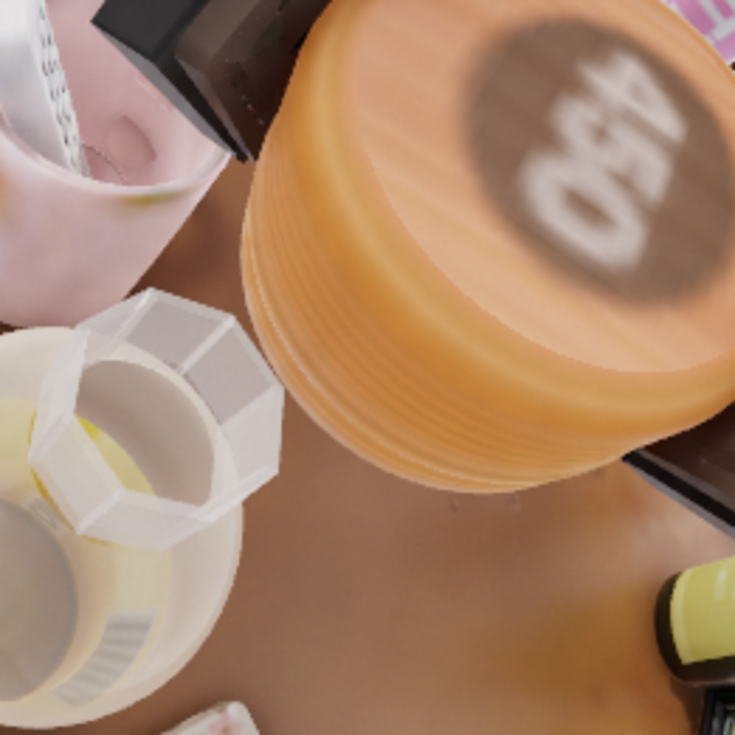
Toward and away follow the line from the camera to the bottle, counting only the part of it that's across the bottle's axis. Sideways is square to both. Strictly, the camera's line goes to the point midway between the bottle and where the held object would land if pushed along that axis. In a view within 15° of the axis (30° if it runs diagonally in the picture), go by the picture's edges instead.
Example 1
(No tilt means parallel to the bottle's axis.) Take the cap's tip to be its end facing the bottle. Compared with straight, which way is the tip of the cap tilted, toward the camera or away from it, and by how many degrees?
Away from the camera, 21°
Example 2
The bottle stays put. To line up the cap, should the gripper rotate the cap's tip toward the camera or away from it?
Rotate the tip 21° toward the camera.
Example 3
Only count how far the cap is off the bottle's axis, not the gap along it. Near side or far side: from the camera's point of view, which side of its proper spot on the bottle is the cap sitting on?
Far side
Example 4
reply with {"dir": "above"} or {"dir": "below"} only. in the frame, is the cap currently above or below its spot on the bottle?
{"dir": "below"}
